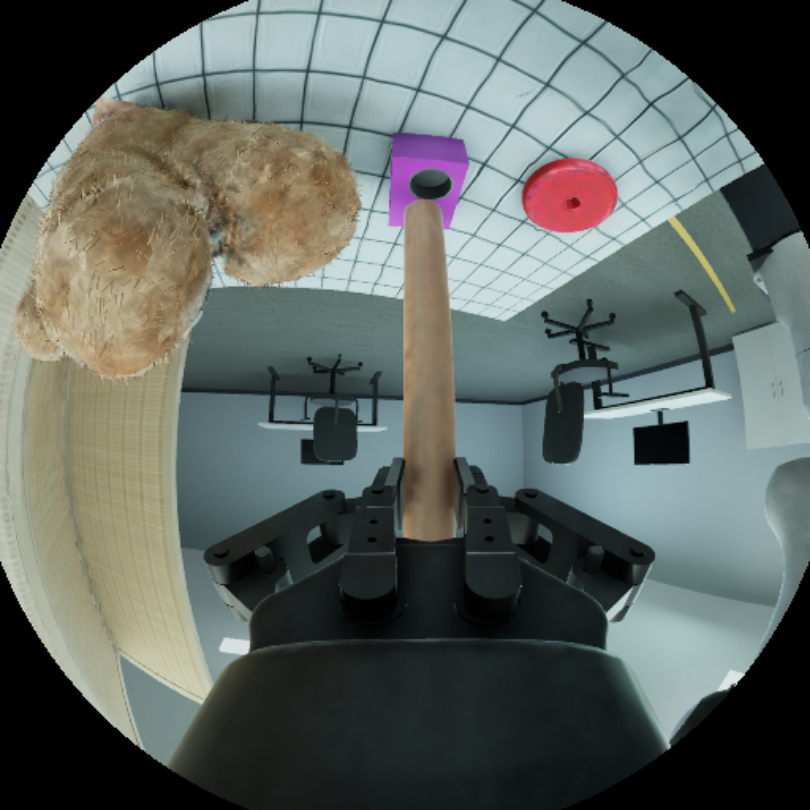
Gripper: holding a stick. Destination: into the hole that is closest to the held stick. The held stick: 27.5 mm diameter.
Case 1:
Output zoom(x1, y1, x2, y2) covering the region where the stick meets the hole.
zoom(330, 130, 560, 360)
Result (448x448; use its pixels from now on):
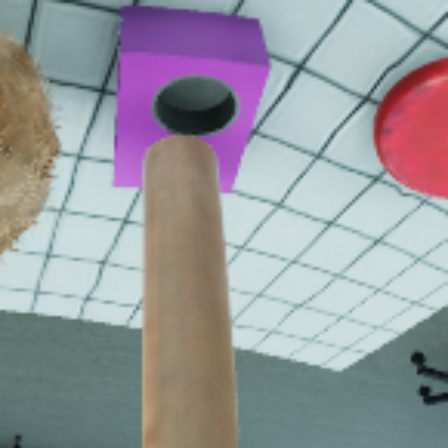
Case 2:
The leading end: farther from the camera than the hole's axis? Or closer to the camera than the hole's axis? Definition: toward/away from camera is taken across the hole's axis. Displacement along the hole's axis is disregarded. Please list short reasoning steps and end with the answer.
Leading end at [180, 159], hole at [195, 107]
Gap along the axis ≈ 23.6 mm
Pushed straight in, it lands at [178, 121]
Its miss has a component of 13.1 px farther from the camera
Scale that way ≈ 1.78 px/mm
Offset = 13.1 / 1.78 = 7.4 mm
Final answer: farther
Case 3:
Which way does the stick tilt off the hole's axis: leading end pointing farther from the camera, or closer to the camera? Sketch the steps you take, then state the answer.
Leading end at [180, 159]
50 mm back along its center line: [184, 257]
If it were straight, that would be at [184, 261]
The difference has a component of 4.0 px closer to the camera
At about 1.67 px/mm, that's 4.0 / 1.67 = 2.4 mm
Its rear end leans asin(2.4 / 50) = 3° that way, so its leading end points farther from the camera
Final answer: farther
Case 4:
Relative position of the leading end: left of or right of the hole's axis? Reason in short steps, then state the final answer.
Leading end at [180, 159], hole at [195, 107]
Gap along the axis ≈ 23.6 mm
Pushed straight in, it lands at [178, 121]
Its miss has a component of 18.4 px left
Scale that way ≈ 2.56 px/mm
Offset = 18.4 / 2.56 = 7.2 mm
Final answer: left
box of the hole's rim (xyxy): [154, 77, 236, 134]
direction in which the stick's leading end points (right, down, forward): [0.00, -0.98, 0.19]
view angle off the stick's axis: 42°
